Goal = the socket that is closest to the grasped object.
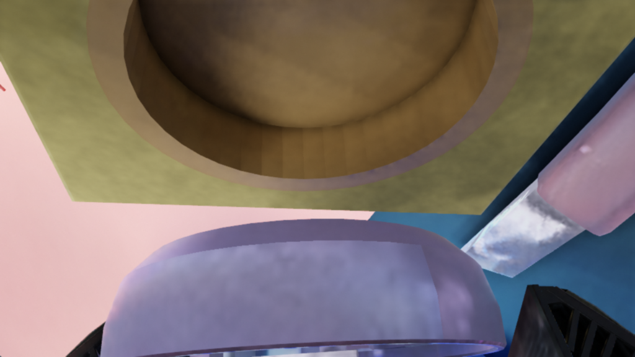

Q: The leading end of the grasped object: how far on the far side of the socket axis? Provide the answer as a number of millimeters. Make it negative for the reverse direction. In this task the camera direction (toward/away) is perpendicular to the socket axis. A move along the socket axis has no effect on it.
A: +18.1
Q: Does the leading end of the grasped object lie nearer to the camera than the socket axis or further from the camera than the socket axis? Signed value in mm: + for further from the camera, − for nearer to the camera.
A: +18.1
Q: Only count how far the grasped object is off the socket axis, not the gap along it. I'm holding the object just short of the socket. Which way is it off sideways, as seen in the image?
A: Left.
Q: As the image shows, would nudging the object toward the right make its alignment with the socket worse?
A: No
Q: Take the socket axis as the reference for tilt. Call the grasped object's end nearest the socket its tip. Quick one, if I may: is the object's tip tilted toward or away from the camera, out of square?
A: Toward
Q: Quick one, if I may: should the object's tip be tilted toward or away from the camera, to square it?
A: Away
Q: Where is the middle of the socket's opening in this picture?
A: (313, 81)
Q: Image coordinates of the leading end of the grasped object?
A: (302, 265)
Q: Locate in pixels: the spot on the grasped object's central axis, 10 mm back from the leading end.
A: (304, 322)
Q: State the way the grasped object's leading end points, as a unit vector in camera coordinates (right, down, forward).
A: [-0.05, -0.92, 0.39]
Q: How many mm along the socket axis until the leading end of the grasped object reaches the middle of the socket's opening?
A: 28.1 mm
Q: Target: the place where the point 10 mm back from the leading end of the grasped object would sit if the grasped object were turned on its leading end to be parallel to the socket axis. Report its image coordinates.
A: (304, 320)
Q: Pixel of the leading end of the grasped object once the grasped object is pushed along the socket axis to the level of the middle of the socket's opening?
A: (298, 142)
